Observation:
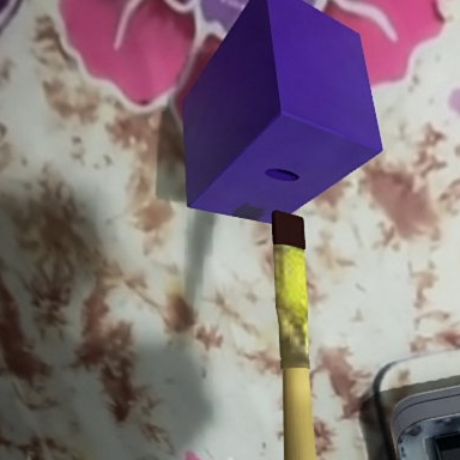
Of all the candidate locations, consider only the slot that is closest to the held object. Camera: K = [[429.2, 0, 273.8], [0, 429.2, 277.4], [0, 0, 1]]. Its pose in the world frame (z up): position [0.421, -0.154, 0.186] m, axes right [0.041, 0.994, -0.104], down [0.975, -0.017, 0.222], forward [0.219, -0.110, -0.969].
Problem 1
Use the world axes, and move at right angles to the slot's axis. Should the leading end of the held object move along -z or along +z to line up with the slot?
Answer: -z

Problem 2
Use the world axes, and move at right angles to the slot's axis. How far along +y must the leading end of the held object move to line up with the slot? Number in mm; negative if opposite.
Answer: 0

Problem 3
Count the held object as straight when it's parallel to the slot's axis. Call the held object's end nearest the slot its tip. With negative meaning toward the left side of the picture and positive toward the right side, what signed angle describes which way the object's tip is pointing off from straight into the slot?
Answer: +4°

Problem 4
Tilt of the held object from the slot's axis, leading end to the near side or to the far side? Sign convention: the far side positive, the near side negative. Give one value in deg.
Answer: 1

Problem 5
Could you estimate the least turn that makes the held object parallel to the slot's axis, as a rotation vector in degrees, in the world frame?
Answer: [-2, 1, 3]

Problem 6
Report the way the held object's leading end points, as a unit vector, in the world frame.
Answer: [-0.86, -0.05, -0.50]

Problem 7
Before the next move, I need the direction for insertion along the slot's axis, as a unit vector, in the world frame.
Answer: [-0.87, -0.12, -0.48]

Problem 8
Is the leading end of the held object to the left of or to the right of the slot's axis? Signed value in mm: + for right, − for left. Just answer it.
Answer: 0

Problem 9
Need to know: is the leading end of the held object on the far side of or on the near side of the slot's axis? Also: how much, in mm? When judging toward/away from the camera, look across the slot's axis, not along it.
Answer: near side, 2 mm

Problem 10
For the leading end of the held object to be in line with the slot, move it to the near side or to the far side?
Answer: far side

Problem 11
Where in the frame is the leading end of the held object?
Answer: (287, 214)

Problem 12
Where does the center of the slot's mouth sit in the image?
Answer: (282, 175)

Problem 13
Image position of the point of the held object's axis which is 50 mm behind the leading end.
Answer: (297, 408)

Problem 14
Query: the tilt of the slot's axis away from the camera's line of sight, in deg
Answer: 60°

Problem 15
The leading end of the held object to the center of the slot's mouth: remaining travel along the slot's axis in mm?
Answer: 13 mm

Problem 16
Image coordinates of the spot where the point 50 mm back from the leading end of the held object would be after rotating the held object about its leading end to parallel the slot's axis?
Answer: (311, 407)

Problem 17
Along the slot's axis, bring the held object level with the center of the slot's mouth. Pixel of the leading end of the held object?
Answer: (282, 172)
